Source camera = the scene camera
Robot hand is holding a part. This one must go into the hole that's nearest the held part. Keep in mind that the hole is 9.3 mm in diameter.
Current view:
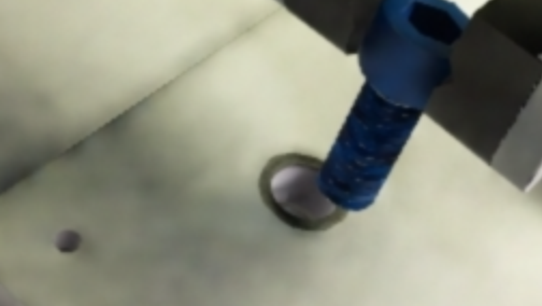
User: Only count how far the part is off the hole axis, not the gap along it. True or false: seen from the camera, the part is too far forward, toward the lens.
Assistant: True
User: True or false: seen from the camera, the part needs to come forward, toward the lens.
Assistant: False
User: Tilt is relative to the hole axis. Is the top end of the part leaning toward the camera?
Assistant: No
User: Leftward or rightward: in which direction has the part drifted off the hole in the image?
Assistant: Rightward
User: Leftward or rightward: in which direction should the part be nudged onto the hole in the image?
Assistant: Leftward
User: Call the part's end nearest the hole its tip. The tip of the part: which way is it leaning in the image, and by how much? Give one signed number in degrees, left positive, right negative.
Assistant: 2°
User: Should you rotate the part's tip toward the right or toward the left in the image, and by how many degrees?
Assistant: Toward the right, 2°
